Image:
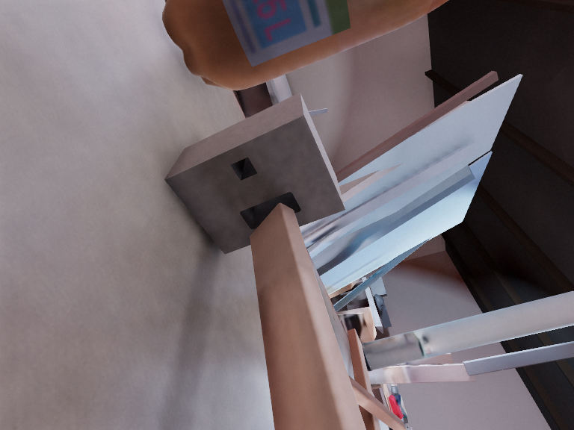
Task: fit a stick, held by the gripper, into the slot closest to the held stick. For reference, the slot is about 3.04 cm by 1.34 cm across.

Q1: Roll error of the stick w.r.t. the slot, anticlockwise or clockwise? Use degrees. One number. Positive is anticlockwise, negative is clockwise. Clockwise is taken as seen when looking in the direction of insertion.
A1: 26.1

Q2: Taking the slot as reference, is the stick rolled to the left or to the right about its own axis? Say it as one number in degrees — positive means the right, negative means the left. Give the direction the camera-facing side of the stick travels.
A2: -26.1

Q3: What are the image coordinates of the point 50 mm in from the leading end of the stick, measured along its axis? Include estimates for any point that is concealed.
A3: (288, 302)

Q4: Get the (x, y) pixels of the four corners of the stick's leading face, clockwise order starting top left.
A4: (279, 202), (294, 210), (263, 244), (248, 237)

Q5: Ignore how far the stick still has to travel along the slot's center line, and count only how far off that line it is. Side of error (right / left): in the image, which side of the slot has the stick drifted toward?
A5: Right

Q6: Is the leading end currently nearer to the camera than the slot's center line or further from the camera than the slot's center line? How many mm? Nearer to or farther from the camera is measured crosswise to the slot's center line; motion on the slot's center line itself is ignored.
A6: Further, 5.0 mm

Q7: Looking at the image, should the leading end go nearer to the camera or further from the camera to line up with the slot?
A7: Nearer

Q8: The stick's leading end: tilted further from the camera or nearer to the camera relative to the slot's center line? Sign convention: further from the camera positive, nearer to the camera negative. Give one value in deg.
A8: -0.9

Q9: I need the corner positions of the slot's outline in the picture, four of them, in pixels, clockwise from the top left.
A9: (238, 212), (291, 191), (301, 210), (251, 230)

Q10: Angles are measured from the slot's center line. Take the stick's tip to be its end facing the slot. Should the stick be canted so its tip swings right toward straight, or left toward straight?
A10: Right

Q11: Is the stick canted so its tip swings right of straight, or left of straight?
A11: Left

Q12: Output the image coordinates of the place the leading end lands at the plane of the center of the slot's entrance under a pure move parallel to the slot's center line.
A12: (271, 219)

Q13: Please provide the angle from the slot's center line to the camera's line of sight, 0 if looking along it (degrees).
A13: 35.7 degrees

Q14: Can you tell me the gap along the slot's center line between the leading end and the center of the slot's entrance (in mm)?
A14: 4.3 mm

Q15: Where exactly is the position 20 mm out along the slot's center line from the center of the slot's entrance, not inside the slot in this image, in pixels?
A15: (268, 235)

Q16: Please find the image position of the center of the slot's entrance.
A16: (270, 211)

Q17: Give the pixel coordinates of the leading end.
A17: (271, 224)
